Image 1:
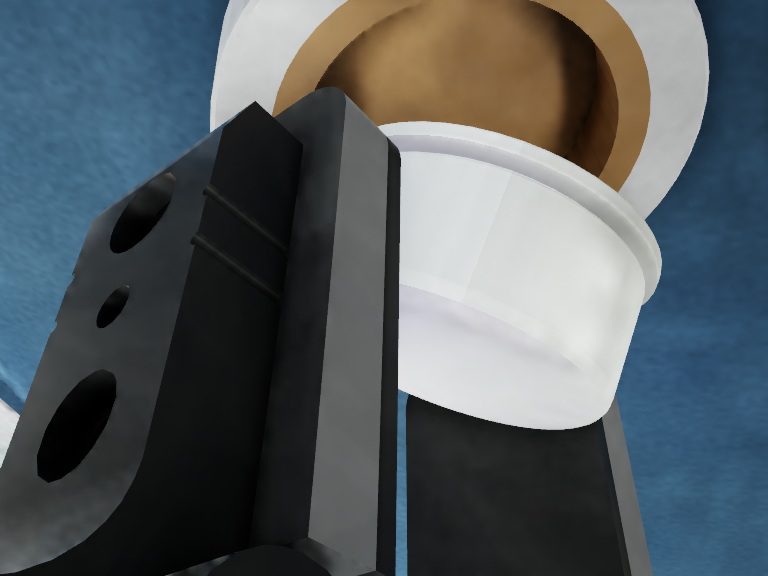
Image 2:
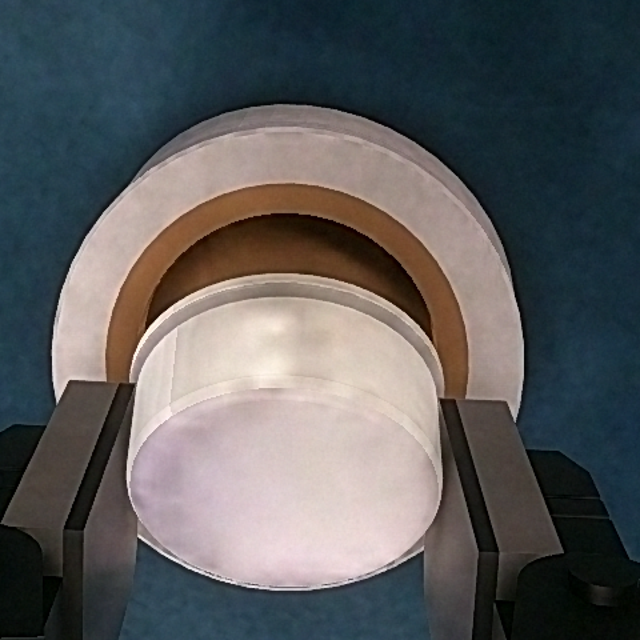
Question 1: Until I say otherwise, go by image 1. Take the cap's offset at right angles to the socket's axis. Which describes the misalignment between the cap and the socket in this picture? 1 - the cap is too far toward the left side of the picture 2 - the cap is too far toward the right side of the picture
2

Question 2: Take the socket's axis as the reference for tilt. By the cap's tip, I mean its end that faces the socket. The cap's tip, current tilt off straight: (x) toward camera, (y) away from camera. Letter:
x

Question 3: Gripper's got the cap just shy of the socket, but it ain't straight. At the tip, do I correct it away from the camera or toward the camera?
Away

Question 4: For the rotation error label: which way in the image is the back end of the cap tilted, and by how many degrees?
Left, 30°

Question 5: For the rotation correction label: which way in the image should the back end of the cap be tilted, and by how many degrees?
Right, 30°
